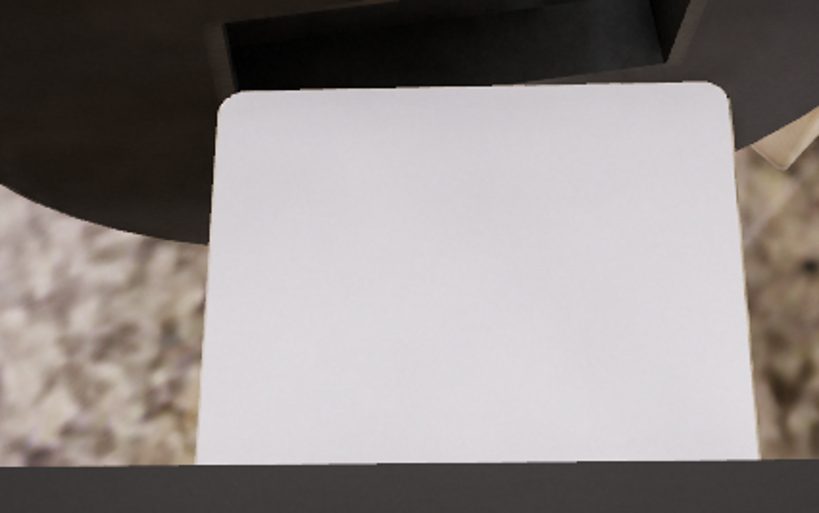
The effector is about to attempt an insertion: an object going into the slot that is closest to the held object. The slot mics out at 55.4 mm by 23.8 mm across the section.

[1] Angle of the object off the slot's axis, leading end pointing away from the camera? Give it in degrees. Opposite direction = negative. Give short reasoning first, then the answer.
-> If it were straight, the object would be seen about 65° from end-on
It's seen about 59° from end-on
Its tail end leans 65 - 59 = 6° closer to the camera, so its leading end points farther from the camera
So: 6
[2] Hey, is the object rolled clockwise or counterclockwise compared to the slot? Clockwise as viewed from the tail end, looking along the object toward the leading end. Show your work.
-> Across its leading end, its midline runs from (237, 138) to (714, 129)
Matched to the slot, that would run from (235, 129) to (711, 138)
So it's rolled about 4° counterclockwise
So: counterclockwise
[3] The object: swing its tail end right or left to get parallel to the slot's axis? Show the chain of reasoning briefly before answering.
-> Leading end at (474, 133)
30 mm back along its center line: (476, 406)
If it were straight, that would be at (528, 411)
The difference has a component of 48.9 px left
At about 10.39 px/mm, that's 48.9 / 10.39 = 4.7 mm
Its tail end leans asin(4.7 / 30) = 9° that way, so its leading end points right
So: right
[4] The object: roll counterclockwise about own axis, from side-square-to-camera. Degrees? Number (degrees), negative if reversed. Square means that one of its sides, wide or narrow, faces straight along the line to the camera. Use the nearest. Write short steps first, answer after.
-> Across its leading end, its midline runs from (237, 138) to (714, 129)
Square to the camera, that would run from (236, 136) to (713, 130)
So it's rolled about 1° counterclockwise
So: 1
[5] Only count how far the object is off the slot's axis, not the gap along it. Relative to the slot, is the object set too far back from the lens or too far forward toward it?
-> Too far forward toward the lens, 21.0 mm.
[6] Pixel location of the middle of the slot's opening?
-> (461, 44)
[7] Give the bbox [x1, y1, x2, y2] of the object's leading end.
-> [221, 79, 726, 181]
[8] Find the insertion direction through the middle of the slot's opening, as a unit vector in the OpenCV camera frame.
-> [-0.17, -0.95, 0.27]
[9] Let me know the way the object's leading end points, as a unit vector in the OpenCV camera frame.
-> [0.00, -0.93, 0.37]
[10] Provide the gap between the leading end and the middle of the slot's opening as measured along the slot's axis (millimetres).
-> 21.5 mm
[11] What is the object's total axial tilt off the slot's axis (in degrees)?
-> 11 degrees
